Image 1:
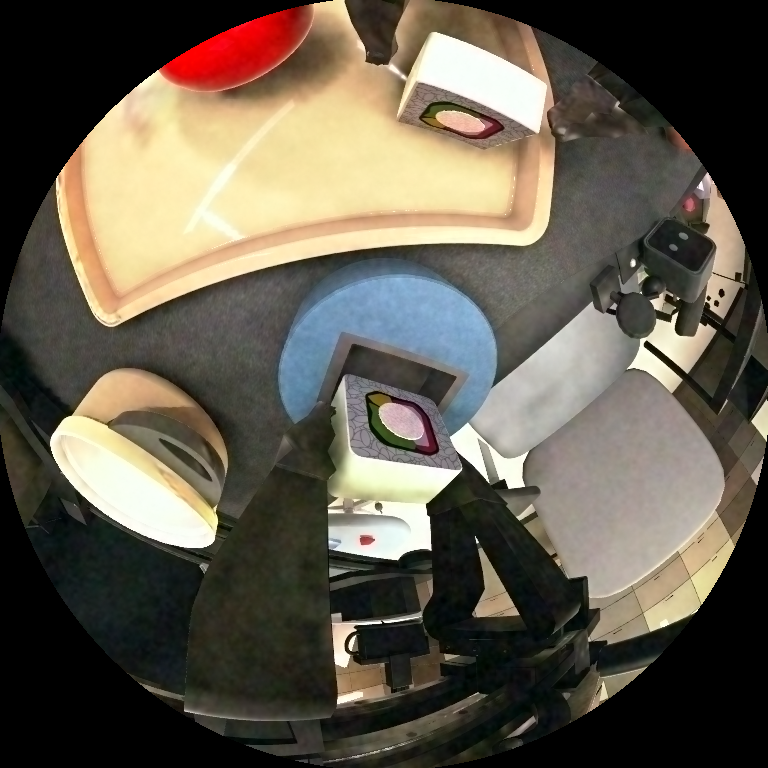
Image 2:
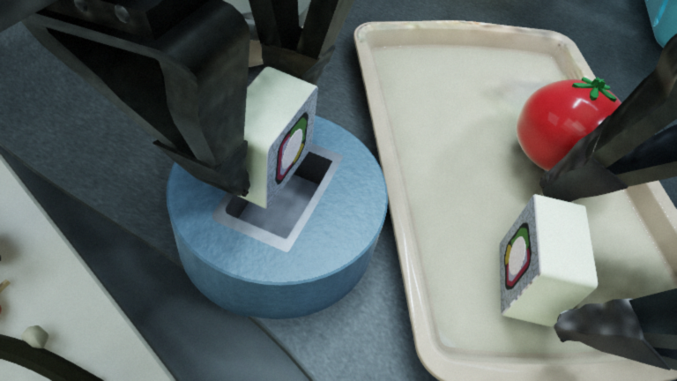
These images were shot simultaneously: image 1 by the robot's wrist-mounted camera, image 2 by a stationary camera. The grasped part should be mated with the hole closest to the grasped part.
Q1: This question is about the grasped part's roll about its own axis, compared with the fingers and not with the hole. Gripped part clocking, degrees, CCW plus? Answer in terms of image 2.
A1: +5°
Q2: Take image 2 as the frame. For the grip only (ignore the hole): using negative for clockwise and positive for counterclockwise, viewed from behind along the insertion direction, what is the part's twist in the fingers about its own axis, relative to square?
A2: 5°
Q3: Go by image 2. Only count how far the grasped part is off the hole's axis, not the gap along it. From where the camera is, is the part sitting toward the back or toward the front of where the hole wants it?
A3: back
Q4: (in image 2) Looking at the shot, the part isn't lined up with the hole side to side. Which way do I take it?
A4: Right
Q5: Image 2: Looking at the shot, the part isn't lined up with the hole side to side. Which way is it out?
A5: Left
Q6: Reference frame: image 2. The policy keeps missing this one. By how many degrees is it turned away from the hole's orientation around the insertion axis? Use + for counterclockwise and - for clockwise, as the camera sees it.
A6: -2°
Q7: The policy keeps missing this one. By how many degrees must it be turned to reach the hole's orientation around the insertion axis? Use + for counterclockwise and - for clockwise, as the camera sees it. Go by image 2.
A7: 2°
